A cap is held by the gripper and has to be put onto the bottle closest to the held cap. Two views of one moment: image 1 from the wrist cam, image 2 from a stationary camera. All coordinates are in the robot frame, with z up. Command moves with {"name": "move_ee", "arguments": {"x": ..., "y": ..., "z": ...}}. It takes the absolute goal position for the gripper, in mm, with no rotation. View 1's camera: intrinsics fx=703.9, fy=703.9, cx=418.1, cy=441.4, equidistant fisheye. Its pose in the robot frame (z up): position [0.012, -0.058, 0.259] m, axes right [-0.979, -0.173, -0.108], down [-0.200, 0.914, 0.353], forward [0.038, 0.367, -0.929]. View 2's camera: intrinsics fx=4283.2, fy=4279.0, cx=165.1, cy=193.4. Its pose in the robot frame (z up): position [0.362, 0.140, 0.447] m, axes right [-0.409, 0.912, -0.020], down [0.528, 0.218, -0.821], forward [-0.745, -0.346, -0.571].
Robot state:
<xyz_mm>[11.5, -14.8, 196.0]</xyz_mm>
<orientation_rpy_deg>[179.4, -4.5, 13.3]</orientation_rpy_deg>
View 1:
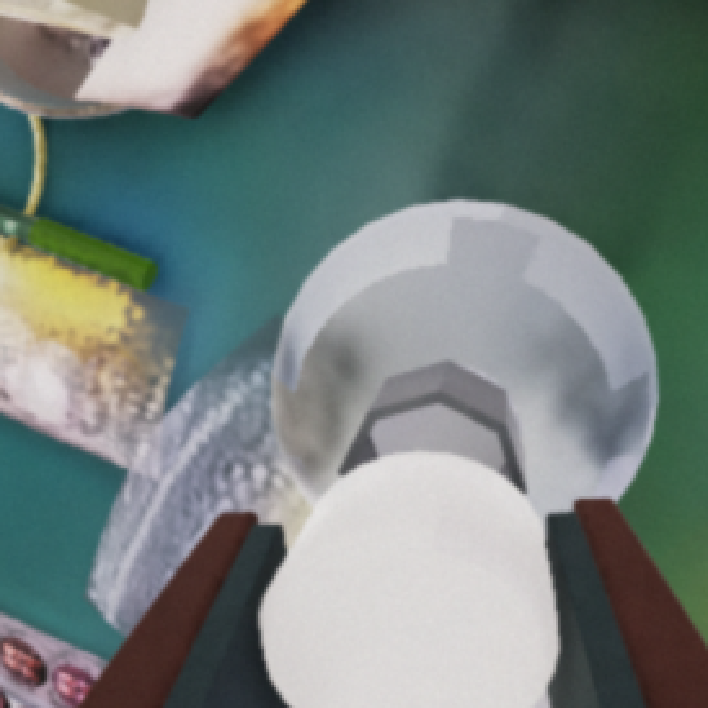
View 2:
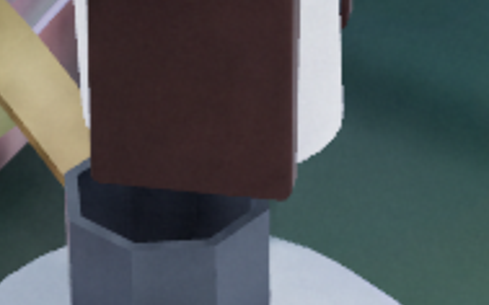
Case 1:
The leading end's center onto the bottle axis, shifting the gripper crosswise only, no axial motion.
{"name": "move_ee", "arguments": {"x": 12.5, "y": -20.1, "z": 196.0}}
